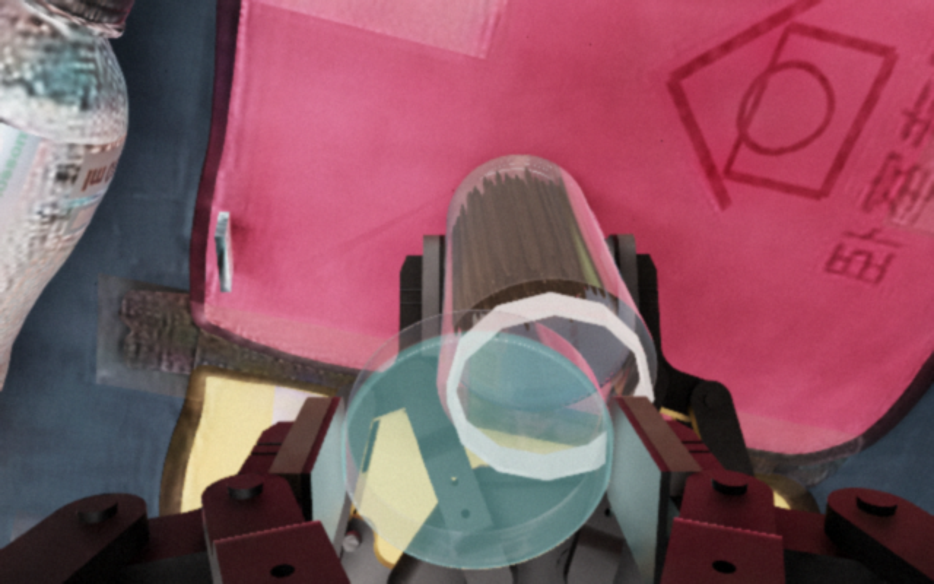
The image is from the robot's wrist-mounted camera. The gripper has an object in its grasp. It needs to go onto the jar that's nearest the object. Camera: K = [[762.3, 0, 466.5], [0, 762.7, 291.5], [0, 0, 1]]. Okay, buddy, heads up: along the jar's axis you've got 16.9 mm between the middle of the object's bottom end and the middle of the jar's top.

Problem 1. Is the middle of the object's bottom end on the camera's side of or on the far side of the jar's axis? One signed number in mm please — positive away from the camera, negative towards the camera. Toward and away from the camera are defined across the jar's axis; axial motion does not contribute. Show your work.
Leading end at [475, 428], jar at [550, 400]
Gap along the axis ≈ 16.9 mm
Pushed straight on, it lands at [473, 383]
Its miss has a component of 26.2 px towards the camera
Scale that way ≈ 3.57 px/mm
Offset = 26.2 / 3.57 = 7.3 mm
Answer: -7.3
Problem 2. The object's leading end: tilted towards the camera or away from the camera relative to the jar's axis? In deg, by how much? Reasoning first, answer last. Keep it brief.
Leading end at [475, 428]
10 mm back along its center line: [477, 454]
If it were straight, that would be at [476, 458]
The difference has a component of 4.0 px towards the camera
At about 3.99 px/mm, that's 4.0 / 3.99 = 1.0 mm
Its rear end leans asin(1.0 / 10) = 6° that way, so its leading end points away from the camera
Answer: 6 degrees away
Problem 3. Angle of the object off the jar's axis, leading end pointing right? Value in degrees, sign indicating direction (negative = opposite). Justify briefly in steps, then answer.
Leading end at [475, 428]
10 mm back along its center line: [477, 454]
If it were straight, that would be at [476, 458]
The difference has a component of 1.0 px right
At about 5.02 px/mm, that's 1.0 / 5.02 = 0.2 mm
Its rear end leans asin(0.2 / 10) = 1° that way, so its leading end points left
Answer: -1
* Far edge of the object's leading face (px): [490, 532]
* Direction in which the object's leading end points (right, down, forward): [-0.02, -0.36, 0.93]
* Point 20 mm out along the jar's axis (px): [561, 456]
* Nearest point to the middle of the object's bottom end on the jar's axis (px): [559, 446]
